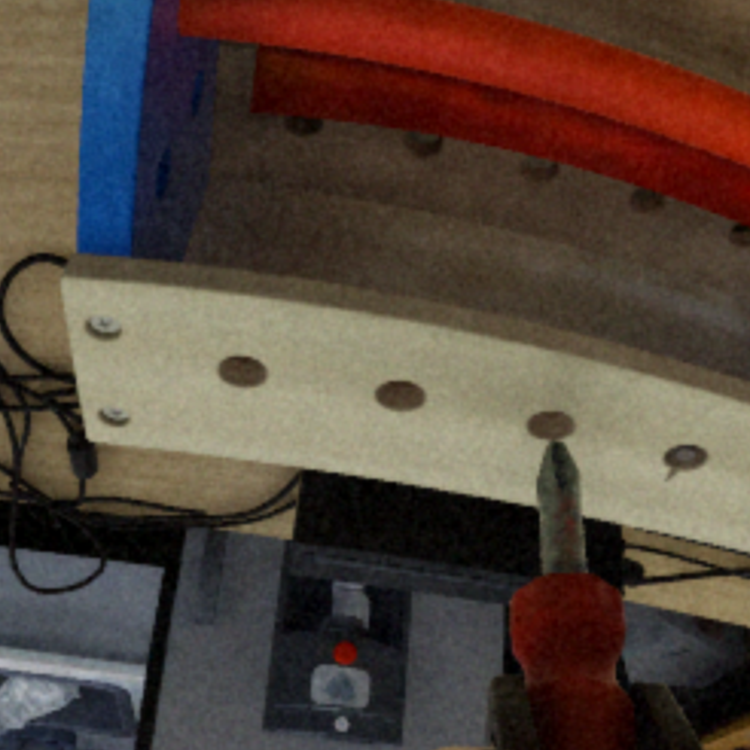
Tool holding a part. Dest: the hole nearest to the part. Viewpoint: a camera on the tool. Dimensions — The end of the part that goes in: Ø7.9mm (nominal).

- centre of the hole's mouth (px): (550, 426)
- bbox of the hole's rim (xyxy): [527, 412, 573, 439]
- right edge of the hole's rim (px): (573, 426)
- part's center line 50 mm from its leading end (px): (566, 600)
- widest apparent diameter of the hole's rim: 46 px
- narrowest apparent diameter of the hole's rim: 27 px
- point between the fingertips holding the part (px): (570, 721)
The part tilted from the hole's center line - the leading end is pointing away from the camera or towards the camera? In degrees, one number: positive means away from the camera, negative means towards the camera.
12.6
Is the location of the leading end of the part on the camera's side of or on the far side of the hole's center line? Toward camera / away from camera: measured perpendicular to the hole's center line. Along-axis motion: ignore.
camera's side
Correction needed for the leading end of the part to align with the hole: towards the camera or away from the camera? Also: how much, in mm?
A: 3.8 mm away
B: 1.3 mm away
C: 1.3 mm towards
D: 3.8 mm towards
A
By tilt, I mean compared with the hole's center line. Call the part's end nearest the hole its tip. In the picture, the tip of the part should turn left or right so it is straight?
right
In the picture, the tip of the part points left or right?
left
